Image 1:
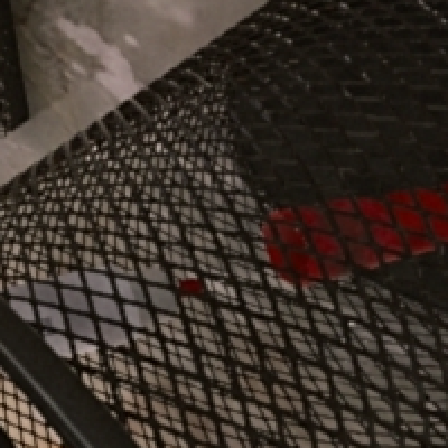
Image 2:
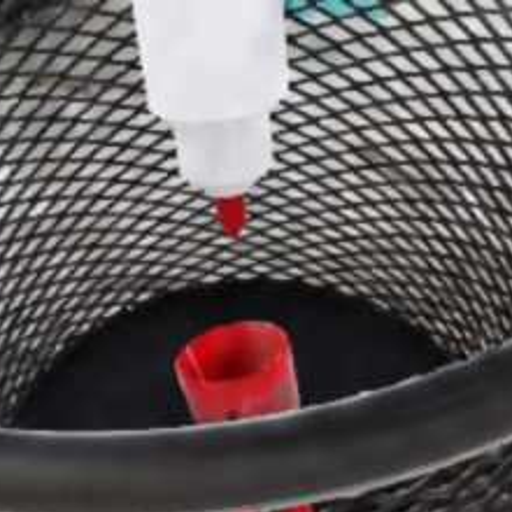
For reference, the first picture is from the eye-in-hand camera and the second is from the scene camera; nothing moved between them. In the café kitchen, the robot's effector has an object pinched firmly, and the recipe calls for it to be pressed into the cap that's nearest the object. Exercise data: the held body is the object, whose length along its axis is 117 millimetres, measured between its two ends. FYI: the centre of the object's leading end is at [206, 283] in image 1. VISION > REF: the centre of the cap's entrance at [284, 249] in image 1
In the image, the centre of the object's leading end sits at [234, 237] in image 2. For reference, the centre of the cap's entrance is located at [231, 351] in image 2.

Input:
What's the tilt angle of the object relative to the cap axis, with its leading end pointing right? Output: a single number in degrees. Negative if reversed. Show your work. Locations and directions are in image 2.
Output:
Leading end at [234, 237]
10 mm back along its center line: [223, 146]
If it were straight, that would be at [212, 148]
The difference has a component of 11.8 px right
At about 9.92 px/mm, that's 11.8 / 9.92 = 1.2 mm
Its back end leans asin(1.2 / 10) = 7° that way, so its leading end points left
Final answer: -7
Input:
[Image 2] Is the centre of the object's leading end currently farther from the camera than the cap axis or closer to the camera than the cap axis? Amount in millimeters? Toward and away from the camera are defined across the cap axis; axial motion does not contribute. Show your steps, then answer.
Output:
Image 2: leading end at [234, 237], cap at [231, 351]
Image 1: leading end at [206, 283], cap at [284, 249]
Let g be the gap along the axis, d the offset away from image 2's camera, and s the offset to the right in image 2
s ≈ 3.6 mm
In image 2 it looks 11.7 mm out along the axis: 0.86 g + 0.5 d - 0.01 s = 11.7
In image 1 it looks 2.7 mm across the axis (down is positive): -0.97 d - 0.25 s = 2.7
Solving: g = 15.8 mm, d = -3.7 mm
Final answer: closer, 3.7 mm
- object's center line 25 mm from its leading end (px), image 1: [65, 314]
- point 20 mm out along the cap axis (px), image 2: [189, 197]
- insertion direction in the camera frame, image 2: [0.25, 0.77, 0.59]
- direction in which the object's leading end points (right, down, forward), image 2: [0.14, 0.77, 0.62]
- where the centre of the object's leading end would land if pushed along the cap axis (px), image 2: [264, 359]
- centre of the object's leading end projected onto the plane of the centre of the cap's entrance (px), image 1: [303, 262]
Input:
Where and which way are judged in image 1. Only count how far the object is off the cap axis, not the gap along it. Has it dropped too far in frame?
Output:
Yes
